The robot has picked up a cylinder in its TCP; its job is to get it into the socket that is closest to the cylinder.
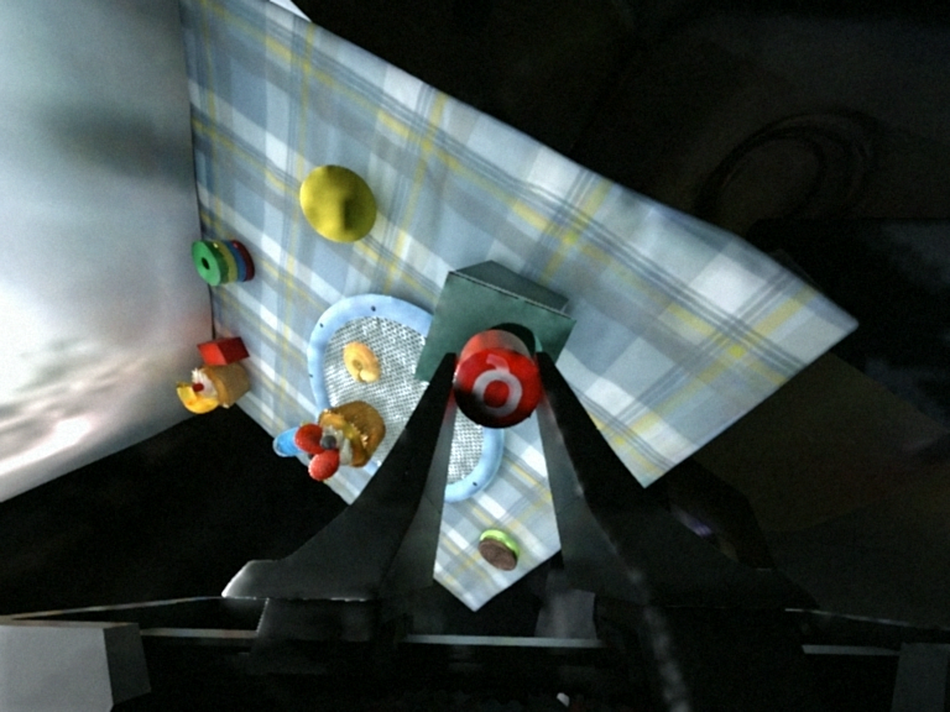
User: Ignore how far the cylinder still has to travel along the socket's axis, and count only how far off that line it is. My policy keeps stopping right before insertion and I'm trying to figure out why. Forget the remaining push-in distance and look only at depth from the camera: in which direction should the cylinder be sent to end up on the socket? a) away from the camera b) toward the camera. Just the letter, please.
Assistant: a
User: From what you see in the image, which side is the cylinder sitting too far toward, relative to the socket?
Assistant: The left
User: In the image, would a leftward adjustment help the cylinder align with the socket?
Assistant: No
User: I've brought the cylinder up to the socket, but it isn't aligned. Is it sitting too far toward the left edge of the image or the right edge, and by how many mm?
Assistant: The left edge, 6.5 mm
